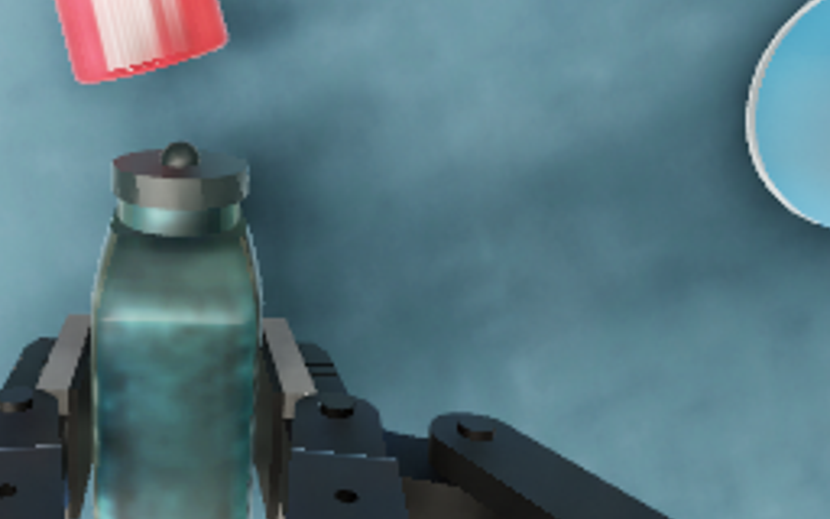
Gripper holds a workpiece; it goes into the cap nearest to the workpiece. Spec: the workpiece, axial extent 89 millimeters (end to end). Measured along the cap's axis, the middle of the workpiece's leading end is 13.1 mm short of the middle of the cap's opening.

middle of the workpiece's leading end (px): (181, 140)
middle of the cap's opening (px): (153, 63)
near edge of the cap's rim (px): (154, 68)
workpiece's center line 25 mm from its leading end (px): (177, 277)
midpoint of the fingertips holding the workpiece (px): (175, 375)
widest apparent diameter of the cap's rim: 134 px
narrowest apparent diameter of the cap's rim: 10 px
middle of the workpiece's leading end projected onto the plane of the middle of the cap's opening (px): (161, 66)
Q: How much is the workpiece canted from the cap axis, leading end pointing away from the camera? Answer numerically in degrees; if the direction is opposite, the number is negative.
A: -1.9
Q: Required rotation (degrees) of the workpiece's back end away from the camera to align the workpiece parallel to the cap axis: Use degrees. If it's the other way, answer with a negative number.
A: -1.9
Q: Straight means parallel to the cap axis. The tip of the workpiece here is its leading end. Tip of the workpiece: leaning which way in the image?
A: Right
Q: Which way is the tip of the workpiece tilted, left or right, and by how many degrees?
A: Right, 16.0 degrees
